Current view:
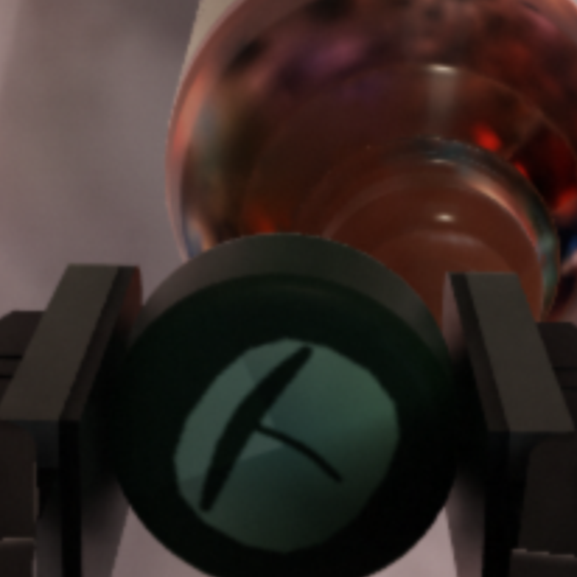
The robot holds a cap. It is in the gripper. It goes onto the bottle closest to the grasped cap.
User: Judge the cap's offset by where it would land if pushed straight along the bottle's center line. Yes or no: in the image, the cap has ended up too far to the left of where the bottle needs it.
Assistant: Yes
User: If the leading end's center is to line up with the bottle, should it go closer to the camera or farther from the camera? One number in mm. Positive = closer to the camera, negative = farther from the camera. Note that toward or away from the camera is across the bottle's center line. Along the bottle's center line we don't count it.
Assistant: -5.4
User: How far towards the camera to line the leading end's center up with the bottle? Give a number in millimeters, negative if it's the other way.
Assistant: -5.4
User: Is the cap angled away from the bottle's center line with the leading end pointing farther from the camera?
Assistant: yes
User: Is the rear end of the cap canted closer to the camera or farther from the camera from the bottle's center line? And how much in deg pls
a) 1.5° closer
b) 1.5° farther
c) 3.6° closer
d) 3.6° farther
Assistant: c
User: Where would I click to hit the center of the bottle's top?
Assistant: (432, 317)
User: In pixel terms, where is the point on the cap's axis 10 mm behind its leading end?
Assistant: (288, 422)
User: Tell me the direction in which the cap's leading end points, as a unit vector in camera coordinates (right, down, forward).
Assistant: [0.01, -0.20, 0.98]
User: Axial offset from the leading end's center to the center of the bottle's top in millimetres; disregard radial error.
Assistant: 22.9 mm
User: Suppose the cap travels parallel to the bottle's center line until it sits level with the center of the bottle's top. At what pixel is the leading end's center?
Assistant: (292, 282)
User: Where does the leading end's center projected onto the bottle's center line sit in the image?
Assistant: (450, 416)
